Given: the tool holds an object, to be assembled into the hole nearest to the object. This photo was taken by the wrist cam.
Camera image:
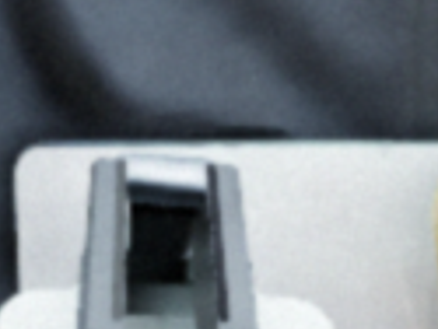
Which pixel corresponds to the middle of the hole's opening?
[154, 266]

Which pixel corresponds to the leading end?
[159, 240]

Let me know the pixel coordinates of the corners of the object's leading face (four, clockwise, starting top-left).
[129, 221], [191, 225], [191, 260], [126, 256]

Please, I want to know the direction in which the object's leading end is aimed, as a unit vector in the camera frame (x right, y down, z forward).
[-0.05, 0.55, 0.83]

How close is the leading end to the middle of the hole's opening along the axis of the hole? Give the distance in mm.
3.1 mm

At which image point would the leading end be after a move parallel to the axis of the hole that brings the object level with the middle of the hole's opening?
[158, 252]

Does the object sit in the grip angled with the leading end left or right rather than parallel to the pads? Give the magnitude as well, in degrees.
right, 3 degrees

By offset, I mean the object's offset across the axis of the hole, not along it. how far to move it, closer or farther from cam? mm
closer, 4.7 mm

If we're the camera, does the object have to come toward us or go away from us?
toward us

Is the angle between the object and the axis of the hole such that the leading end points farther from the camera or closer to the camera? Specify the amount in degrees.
farther, 22 degrees
